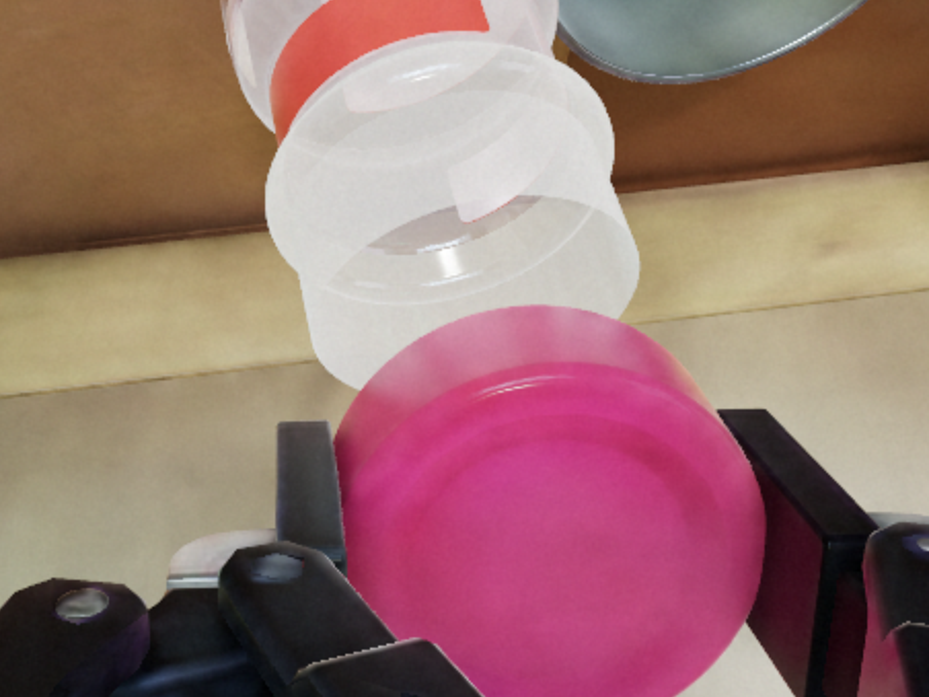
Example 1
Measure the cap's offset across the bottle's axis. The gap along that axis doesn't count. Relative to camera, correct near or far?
Near
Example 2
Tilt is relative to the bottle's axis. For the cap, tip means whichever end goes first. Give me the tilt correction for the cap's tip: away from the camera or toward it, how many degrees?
Toward the camera, 34°
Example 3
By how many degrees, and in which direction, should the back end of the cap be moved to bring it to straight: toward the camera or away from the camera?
34°, away from the camera
